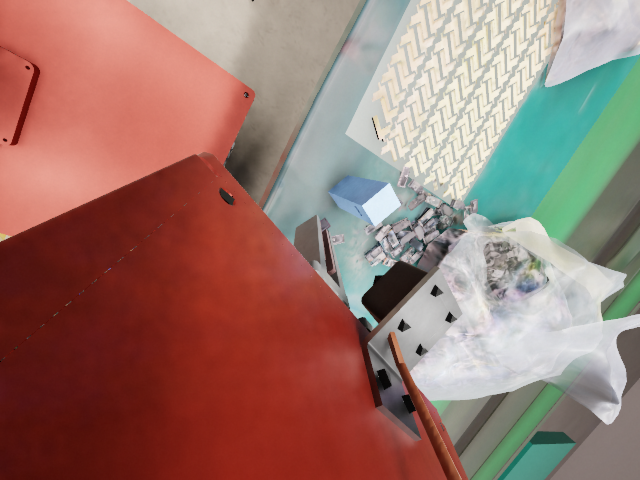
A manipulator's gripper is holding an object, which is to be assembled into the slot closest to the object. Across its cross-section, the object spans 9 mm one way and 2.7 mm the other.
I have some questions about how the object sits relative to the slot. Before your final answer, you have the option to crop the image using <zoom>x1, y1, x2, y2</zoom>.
<zoom>290, 140, 390, 240</zoom>
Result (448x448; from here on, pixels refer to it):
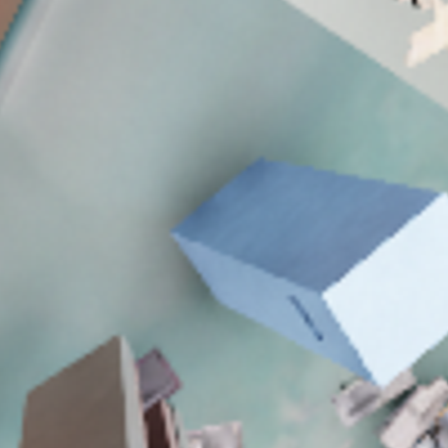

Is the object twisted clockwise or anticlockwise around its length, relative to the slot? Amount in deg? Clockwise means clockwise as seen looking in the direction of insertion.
Hard to tell from this view: probably between 41° clockwise and 0°. A closer look or another angle would help.

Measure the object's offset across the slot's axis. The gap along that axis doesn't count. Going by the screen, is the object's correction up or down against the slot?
The correction is down on the screen.

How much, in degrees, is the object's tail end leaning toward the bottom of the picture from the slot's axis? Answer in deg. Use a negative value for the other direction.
-1

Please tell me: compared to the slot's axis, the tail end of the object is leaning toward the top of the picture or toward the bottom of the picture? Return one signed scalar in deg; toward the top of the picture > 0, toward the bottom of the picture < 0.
1

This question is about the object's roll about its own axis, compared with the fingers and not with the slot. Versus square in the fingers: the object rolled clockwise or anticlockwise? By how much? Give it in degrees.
Unclear from this view: probably between 20° clockwise and 21° anticlockwise. A closer look or another angle would help.

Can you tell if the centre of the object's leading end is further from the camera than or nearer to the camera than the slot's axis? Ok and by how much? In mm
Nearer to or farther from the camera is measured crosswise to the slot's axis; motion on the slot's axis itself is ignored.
Can't tell exactly from this view: somewhere between 10 mm nearer and 5 mm further. A closer look or another angle would help.

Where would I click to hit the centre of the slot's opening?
(306, 317)

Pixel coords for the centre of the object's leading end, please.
(170, 366)

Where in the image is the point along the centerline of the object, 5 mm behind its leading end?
(148, 383)

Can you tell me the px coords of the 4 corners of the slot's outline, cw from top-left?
(287, 293), (296, 297), (324, 340), (314, 336)

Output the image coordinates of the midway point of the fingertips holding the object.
(104, 407)

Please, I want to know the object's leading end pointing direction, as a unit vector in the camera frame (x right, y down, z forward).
[0.78, -0.62, 0.00]

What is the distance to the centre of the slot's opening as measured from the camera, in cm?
18.8 cm

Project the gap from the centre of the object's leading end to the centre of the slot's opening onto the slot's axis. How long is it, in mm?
24 mm

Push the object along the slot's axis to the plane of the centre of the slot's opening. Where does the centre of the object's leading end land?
(273, 281)
